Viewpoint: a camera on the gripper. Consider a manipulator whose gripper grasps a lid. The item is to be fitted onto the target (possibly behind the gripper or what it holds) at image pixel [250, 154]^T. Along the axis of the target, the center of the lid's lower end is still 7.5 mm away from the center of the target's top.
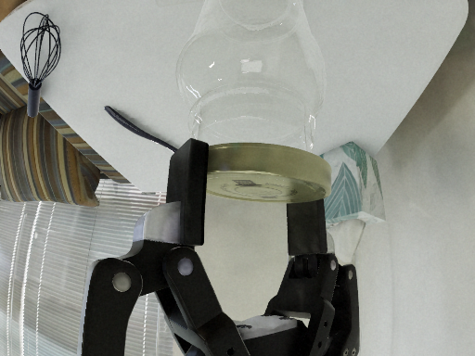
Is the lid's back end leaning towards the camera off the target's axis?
no

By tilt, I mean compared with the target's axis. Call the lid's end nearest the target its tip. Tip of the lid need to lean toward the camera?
No

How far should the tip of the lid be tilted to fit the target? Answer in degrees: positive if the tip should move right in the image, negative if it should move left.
-2.7°

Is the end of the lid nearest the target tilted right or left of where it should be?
right
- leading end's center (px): (259, 169)
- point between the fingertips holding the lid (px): (256, 159)
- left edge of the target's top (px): (190, 153)
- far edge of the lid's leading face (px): (258, 184)
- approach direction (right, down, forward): [0.05, -0.92, 0.40]
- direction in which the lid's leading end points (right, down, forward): [0.09, -0.97, 0.23]
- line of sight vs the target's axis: 61.1°
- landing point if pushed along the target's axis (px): (259, 155)
